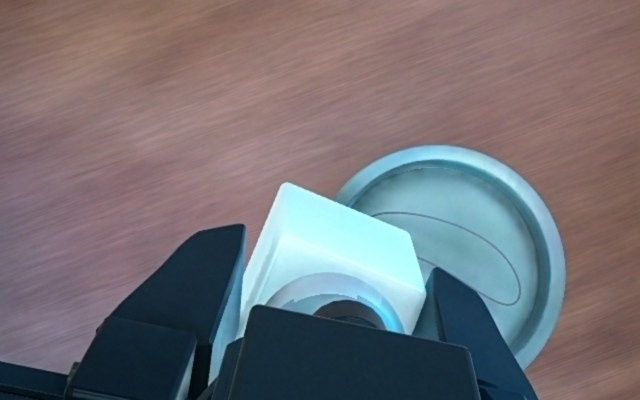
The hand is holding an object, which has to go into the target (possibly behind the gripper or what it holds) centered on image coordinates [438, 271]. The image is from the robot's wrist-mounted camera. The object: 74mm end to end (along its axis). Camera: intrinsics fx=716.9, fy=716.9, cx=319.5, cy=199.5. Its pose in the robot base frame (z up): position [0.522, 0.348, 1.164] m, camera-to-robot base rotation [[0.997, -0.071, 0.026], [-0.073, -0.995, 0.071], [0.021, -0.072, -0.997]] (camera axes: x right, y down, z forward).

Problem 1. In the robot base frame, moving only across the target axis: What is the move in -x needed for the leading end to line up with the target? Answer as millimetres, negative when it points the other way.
-31
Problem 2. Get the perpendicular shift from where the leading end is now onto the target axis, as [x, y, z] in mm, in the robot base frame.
[31.0, -2.1, 0.0]
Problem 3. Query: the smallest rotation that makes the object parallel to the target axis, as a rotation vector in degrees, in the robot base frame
[-10, 1, 0]
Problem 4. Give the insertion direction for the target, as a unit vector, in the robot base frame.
[0.00, 0.00, -1.00]
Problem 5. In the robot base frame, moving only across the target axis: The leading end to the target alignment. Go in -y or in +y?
-y
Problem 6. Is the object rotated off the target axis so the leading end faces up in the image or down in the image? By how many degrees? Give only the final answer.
Up, 10°
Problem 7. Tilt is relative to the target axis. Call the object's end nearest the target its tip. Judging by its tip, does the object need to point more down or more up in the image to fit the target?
down
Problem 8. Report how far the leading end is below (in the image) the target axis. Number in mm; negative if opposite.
0
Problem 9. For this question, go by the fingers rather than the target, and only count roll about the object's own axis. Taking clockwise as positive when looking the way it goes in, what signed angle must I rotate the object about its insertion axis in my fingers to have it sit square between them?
-10°
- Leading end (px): (319, 273)
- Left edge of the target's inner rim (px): (325, 271)
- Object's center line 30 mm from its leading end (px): (322, 301)
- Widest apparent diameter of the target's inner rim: 227 px
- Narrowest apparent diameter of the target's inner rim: 222 px
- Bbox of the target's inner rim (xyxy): [326, 160, 550, 385]
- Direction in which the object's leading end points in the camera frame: [-0.02, -0.10, 0.99]
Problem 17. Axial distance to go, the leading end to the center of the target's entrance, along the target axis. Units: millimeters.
Can't tell exactly when looking along the axis: roughly 0 to 14 mm. A look from the side would help.
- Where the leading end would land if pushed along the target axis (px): (319, 272)
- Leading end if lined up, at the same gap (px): (442, 272)
